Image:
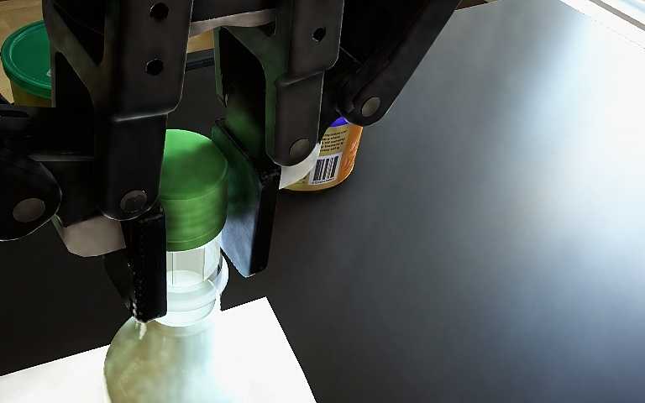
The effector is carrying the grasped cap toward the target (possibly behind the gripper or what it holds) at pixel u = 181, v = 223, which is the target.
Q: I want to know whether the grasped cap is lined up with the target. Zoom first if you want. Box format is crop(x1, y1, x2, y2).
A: crop(110, 130, 270, 290)
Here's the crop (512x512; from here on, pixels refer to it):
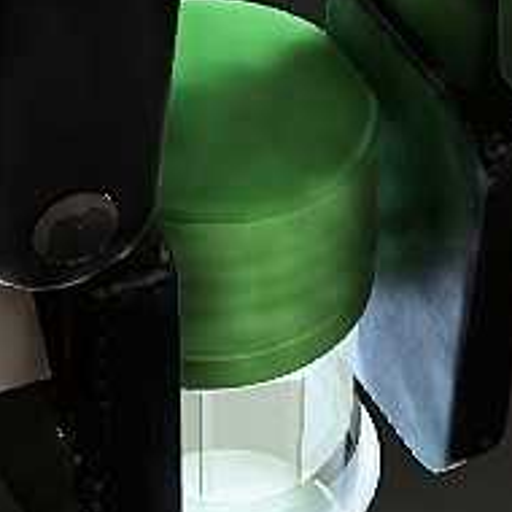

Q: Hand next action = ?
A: Move the grasped cap 1.7 mm right and 1.6 mm away from the camera. Then push it straight on.
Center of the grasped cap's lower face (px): x=206, y=266
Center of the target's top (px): x=228, y=298
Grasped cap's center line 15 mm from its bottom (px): x=208, y=122
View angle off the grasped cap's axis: 44.5 deg
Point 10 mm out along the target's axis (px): x=229, y=207
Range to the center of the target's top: 16.7 cm
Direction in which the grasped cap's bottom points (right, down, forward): [-0.17, 0.71, 0.68]
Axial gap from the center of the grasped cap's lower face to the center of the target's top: 5.2 mm
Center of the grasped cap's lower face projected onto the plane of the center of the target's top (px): x=206, y=312
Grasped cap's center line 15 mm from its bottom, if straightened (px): x=206, y=120
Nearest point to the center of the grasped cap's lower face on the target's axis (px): x=229, y=252
